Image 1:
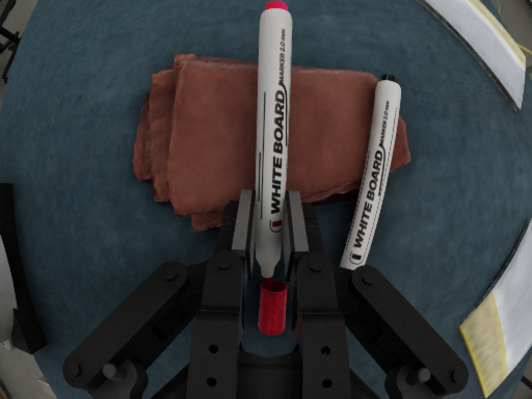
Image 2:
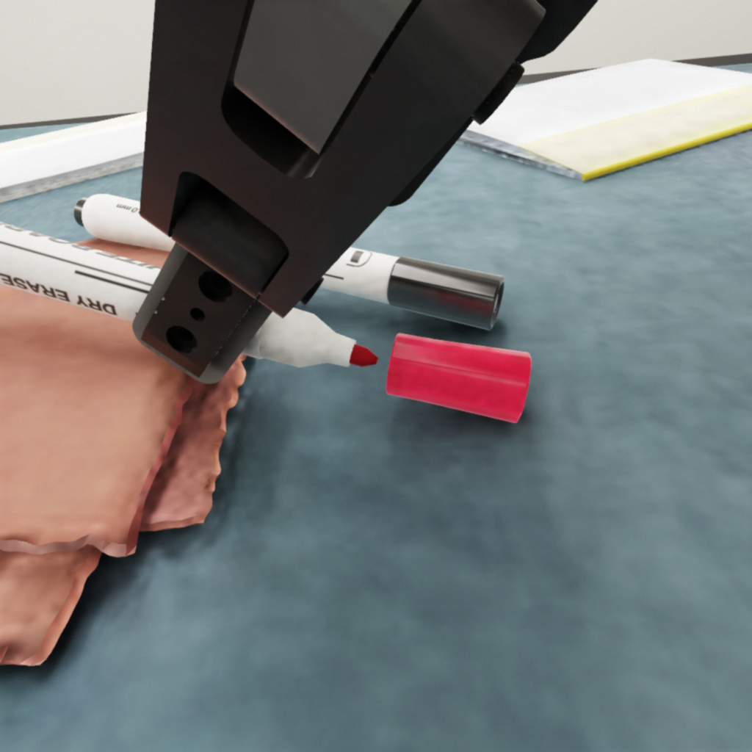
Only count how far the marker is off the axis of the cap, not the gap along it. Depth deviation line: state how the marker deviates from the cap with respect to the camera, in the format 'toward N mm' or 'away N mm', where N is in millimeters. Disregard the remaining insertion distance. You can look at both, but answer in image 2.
toward 5 mm
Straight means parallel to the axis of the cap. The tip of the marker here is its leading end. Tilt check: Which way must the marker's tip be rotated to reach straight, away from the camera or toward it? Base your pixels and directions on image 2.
The tip must be rotated 4.6° toward the camera.
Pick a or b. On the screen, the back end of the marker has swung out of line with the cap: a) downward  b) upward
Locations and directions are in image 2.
b
